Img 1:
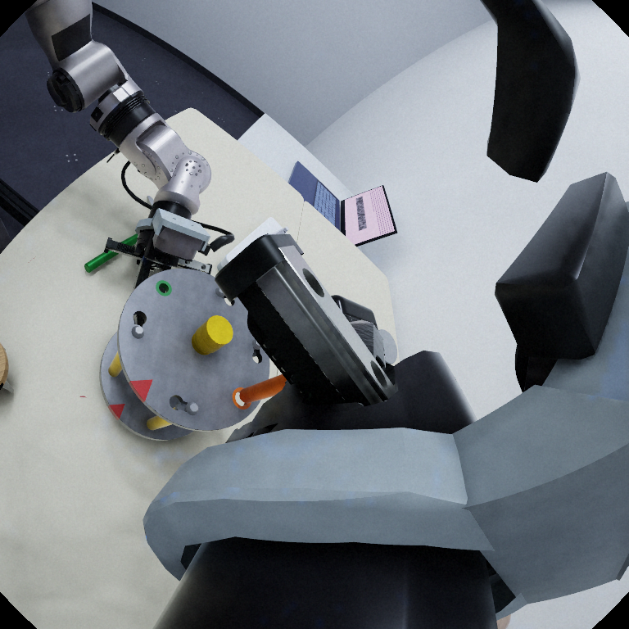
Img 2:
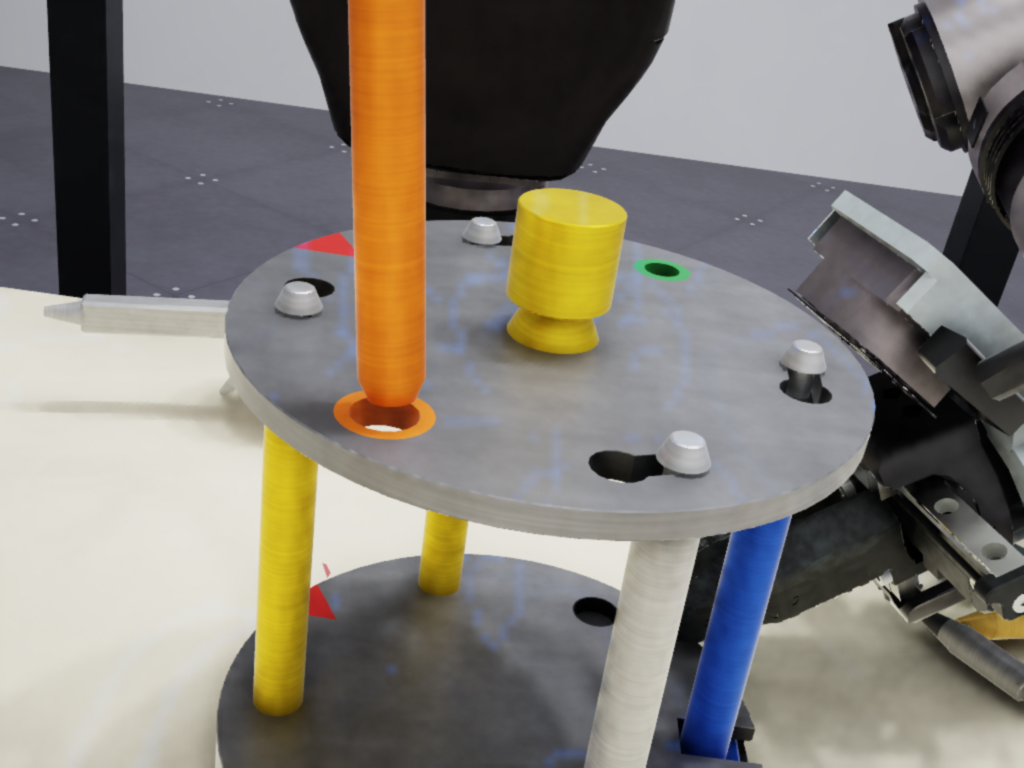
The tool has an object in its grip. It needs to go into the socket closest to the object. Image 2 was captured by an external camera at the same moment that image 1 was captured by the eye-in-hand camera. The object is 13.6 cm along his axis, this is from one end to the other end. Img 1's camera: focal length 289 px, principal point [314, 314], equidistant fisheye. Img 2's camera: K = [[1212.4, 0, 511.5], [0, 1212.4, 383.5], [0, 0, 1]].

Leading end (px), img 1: [244, 396]
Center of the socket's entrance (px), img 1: [242, 398]
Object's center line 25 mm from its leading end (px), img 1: [259, 391]
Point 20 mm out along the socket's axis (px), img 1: [256, 392]
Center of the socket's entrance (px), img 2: [384, 413]
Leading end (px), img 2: [391, 397]
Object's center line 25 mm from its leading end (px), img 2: [390, 260]
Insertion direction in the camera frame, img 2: [-0.13, 0.88, 0.45]
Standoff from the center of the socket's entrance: 3.2 mm
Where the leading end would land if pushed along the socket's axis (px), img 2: [390, 413]
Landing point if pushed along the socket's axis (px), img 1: [242, 397]
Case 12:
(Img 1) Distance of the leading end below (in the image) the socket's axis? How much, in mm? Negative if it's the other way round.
-0.9
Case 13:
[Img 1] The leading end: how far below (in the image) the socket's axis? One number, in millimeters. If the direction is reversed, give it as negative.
-0.9
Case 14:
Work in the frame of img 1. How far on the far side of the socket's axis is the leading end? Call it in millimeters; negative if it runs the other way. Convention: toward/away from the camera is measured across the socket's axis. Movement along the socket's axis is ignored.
0.4
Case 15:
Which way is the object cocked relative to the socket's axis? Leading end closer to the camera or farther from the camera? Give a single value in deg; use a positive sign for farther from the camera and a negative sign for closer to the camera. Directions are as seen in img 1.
8
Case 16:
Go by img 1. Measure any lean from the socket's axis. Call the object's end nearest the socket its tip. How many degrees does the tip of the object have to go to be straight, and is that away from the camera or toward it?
8°, toward the camera
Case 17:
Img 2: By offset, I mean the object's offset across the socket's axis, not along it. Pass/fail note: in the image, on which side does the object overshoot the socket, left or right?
Right
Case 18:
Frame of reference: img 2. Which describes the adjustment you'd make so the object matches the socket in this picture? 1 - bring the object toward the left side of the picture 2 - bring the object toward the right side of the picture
1
